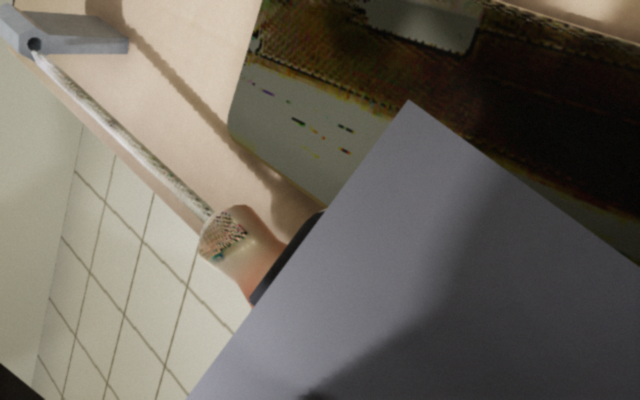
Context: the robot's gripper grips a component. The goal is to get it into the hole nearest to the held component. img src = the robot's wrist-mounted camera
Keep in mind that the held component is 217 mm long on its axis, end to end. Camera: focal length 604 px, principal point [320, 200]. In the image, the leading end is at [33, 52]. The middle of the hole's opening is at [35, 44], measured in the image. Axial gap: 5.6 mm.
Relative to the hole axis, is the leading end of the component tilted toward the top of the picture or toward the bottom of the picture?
up

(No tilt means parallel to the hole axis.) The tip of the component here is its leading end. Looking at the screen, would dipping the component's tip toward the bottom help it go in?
Yes

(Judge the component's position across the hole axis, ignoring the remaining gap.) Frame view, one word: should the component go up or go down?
up

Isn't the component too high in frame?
No

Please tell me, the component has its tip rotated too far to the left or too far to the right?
Too far to the left.

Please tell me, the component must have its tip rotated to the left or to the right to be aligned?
To the right.

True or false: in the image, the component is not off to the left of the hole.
False

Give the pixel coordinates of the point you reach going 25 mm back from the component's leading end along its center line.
[62, 79]

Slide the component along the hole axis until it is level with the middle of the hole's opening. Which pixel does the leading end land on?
[29, 48]

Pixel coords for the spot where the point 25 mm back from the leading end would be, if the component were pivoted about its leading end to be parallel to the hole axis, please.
[55, 73]
